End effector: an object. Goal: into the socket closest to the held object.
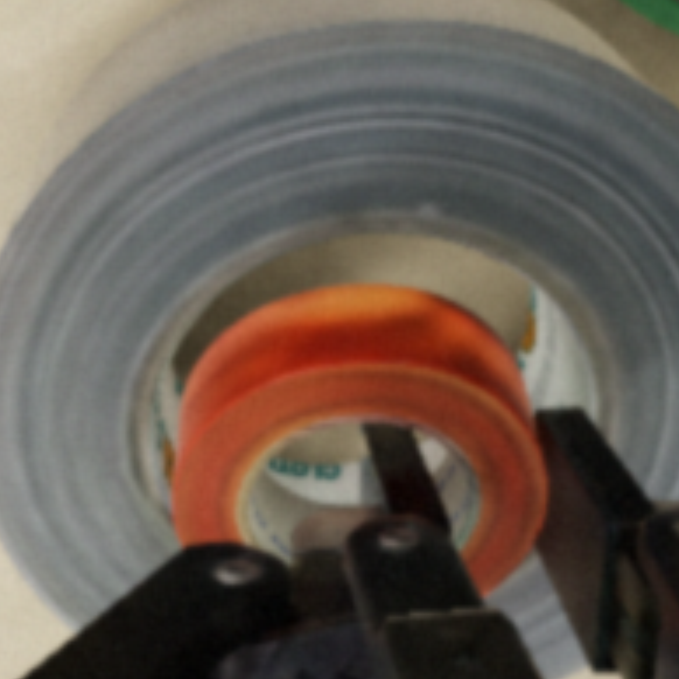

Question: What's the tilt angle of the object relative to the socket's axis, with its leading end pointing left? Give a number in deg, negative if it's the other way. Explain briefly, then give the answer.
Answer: Leading end at [352, 428]
10 mm back along its center line: [357, 470]
If it were straight, that would be at [358, 465]
The difference has a component of 1.8 px left
At about 6.75 px/mm, that's 1.8 / 6.75 = 0.3 mm
Its back end leans asin(0.3 / 10) = 2° that way, so its leading end points right
Final answer: -2
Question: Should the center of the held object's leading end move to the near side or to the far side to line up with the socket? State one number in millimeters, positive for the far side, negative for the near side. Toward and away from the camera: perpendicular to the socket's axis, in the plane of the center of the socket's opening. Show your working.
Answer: Leading end at [352, 428], socket at [370, 439]
Gap along the axis ≈ 12.1 mm
Pushed straight in, it lands at [346, 387]
Its miss has a component of 54.7 px to the near side
Scale that way ≈ 4.99 px/mm
Offset = 54.7 / 4.99 = 11.0 mm
Final answer: 11.0
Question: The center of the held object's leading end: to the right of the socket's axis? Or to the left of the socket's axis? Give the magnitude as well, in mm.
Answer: 2.6 mm left
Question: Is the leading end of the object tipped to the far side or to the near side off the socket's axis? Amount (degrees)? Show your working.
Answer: If it were straight, the object would be seen about 34° from end-on
It's seen about 39° from end-on
Its back end leans 39 - 34 = 5° to the far side, so its leading end points to the near side
Final answer: 5 deg to the near side
